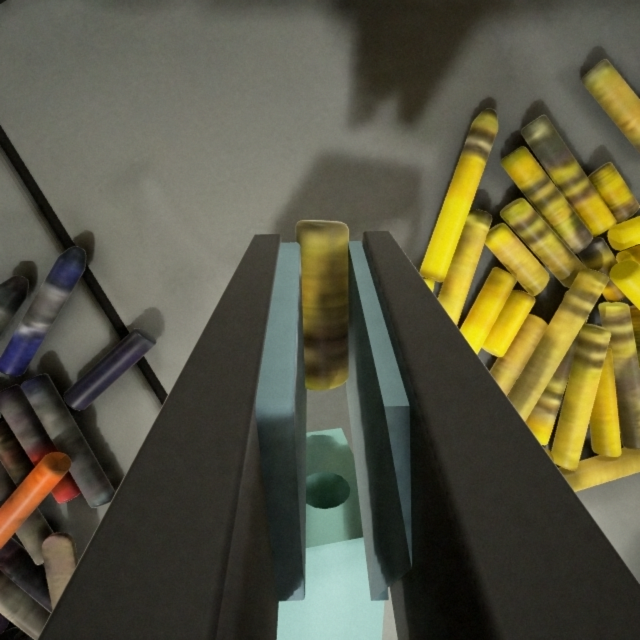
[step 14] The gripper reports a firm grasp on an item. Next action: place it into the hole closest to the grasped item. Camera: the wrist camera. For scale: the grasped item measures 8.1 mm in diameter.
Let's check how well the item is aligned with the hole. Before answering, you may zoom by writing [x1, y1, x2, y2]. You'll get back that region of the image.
[140, 240, 530, 630]
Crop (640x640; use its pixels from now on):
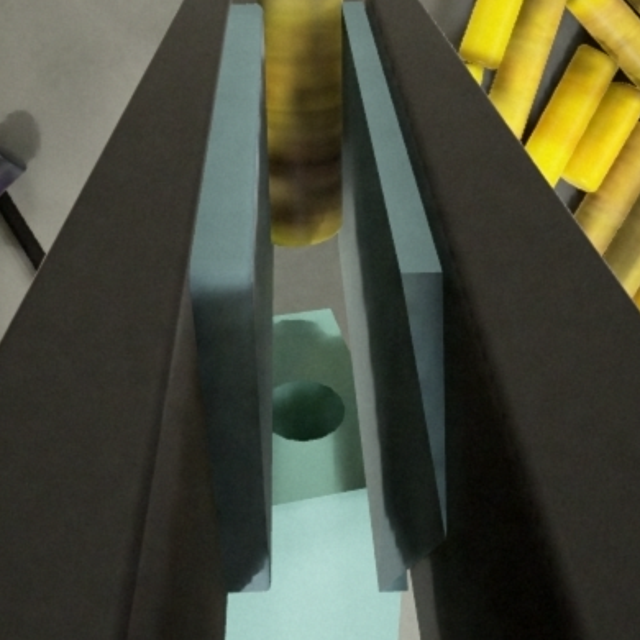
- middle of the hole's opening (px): (302, 409)
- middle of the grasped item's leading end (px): (303, 239)
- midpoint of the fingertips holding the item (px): (301, 131)
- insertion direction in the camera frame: [0.01, 0.93, 0.37]
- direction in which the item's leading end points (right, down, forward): [0.02, 0.96, 0.27]
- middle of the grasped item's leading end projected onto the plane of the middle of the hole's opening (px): (304, 410)
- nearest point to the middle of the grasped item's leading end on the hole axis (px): (302, 238)
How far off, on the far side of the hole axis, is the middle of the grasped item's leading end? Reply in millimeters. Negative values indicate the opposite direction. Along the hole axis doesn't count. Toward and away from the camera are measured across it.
-0.2
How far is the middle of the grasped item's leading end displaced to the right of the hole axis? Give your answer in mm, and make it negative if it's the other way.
+0.2
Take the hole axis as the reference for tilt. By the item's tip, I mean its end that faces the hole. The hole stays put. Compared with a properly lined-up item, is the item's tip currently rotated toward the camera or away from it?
The tip is rotated 6° toward the camera.
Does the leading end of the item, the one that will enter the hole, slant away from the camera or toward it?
toward
